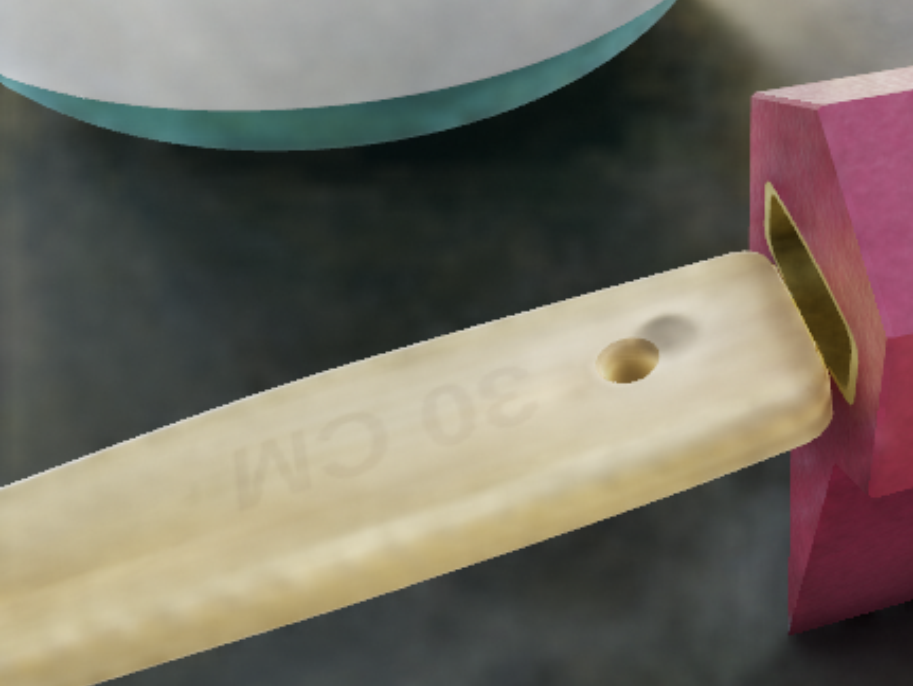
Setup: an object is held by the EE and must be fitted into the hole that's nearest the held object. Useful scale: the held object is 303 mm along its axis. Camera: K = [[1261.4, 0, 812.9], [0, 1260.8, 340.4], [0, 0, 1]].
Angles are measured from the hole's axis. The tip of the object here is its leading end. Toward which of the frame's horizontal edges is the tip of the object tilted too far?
Toward the top edge

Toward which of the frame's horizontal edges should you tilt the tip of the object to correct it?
Toward the bottom edge

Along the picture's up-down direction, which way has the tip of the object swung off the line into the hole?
Upward

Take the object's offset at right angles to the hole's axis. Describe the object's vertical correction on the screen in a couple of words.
Move it up

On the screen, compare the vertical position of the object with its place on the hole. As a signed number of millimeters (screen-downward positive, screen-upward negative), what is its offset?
+4.6 mm

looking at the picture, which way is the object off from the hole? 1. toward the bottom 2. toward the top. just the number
1

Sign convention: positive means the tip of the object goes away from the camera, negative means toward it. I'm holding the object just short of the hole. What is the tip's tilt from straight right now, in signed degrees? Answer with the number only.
-4
